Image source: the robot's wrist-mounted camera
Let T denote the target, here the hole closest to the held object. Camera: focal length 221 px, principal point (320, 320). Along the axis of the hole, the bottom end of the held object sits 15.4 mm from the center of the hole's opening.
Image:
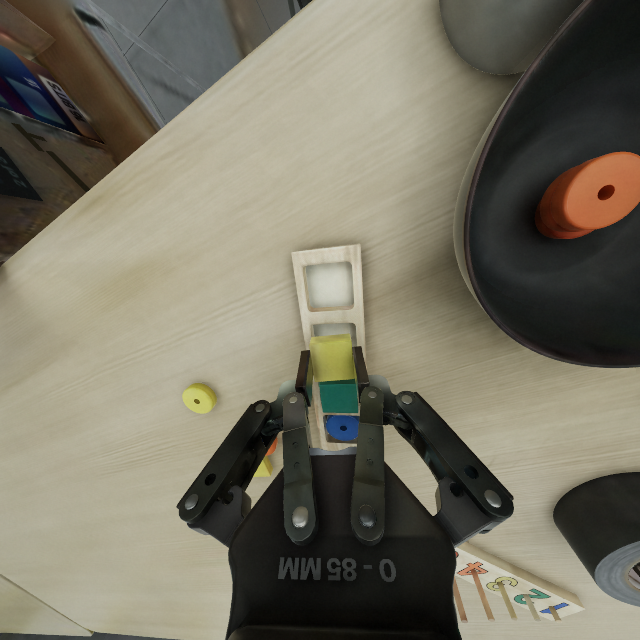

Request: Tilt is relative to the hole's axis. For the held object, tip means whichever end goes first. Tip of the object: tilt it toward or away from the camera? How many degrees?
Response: Toward, 5.9°
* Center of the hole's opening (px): (334, 343)
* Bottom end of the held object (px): (332, 352)
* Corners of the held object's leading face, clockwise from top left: (310, 336), (350, 332), (353, 368), (316, 371)
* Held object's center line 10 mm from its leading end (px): (332, 358)
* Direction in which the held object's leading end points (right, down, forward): [0.06, -0.28, 0.96]
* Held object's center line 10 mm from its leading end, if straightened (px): (331, 359)
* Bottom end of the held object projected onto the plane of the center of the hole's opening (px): (334, 344)
